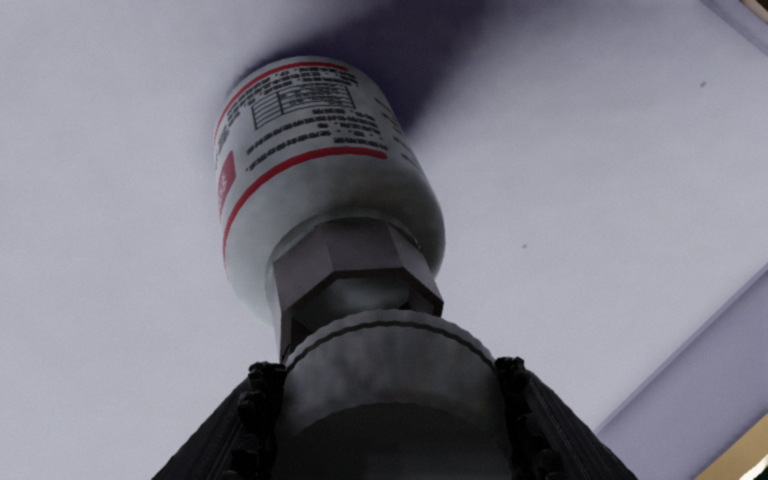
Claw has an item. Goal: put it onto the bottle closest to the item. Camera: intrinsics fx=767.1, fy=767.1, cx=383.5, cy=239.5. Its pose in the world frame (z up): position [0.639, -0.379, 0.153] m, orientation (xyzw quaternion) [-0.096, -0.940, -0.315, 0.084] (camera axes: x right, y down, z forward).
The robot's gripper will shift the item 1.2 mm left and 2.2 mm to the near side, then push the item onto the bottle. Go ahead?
No. Tilt the item's rear end 11.3° right and 8.4° to the far side, pivoting on its leading end. Then make that move, and guide it straight on.
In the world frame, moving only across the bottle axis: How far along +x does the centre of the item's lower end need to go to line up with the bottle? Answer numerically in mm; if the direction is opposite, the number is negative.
1.4
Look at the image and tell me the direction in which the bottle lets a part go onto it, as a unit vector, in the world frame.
[0.00, 0.00, -1.00]
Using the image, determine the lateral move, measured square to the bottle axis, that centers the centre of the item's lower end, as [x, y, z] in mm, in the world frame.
[1.4, -2.1, 0.0]
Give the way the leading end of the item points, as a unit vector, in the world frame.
[-0.20, 0.13, -0.97]
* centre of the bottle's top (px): (361,333)
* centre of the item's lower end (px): (391,400)
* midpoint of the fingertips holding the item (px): (391,400)
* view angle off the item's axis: 42.2°
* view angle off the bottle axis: 44.2°
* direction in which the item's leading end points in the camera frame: [0.00, -0.51, 0.86]
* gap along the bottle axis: 11.2 mm
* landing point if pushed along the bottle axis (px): (373,341)
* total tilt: 14.0°
